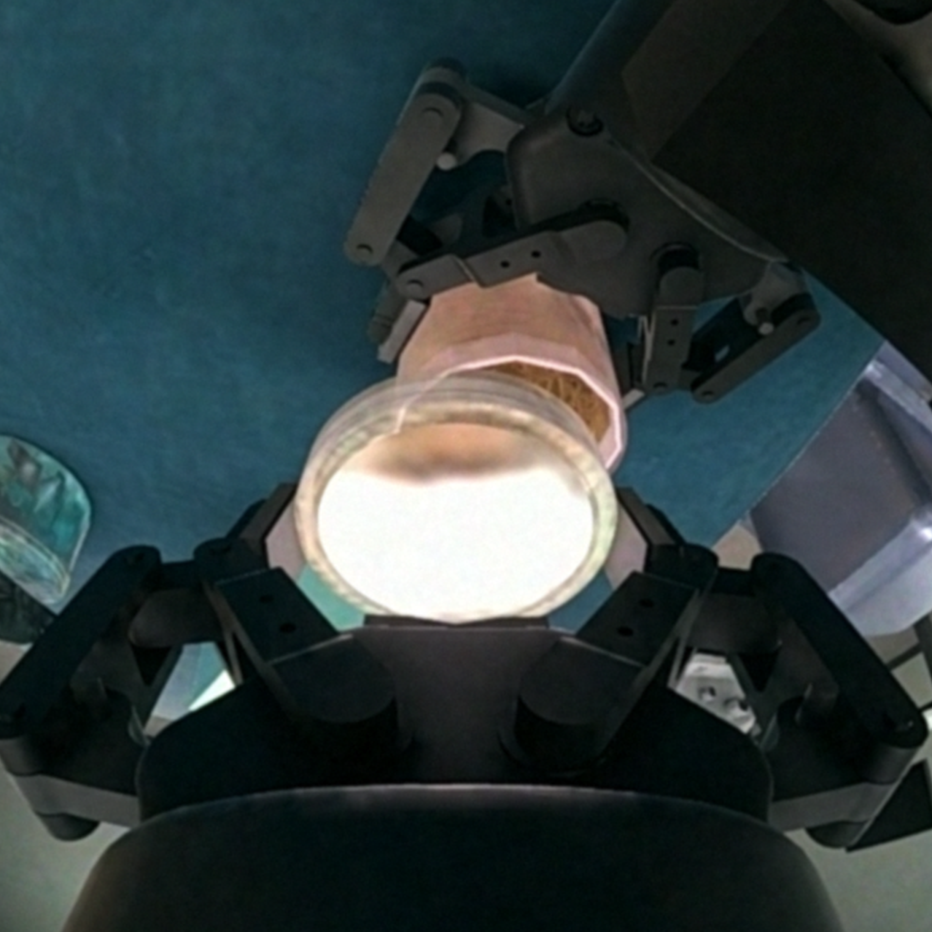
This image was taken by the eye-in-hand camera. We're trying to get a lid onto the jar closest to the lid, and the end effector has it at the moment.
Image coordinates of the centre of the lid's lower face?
(455, 502)
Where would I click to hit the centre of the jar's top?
(504, 449)
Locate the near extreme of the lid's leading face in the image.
(444, 367)
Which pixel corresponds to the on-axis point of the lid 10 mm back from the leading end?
(455, 527)
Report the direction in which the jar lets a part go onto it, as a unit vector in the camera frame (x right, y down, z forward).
[0.00, -0.73, 0.68]
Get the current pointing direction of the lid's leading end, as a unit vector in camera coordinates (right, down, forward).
[0.01, -0.58, 0.81]
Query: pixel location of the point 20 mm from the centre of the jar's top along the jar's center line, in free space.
(508, 498)
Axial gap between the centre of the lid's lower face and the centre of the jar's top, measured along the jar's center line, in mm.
29.2 mm
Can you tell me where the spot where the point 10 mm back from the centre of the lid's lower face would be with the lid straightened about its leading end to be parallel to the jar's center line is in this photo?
(455, 532)
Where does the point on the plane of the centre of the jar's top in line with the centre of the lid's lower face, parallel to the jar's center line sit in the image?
(455, 426)
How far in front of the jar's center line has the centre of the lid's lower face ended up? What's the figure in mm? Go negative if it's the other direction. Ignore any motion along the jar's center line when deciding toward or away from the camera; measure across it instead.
+11.3
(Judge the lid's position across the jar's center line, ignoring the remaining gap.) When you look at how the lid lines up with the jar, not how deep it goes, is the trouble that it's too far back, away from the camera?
No
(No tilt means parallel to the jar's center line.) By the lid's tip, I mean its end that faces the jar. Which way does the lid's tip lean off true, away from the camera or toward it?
Away
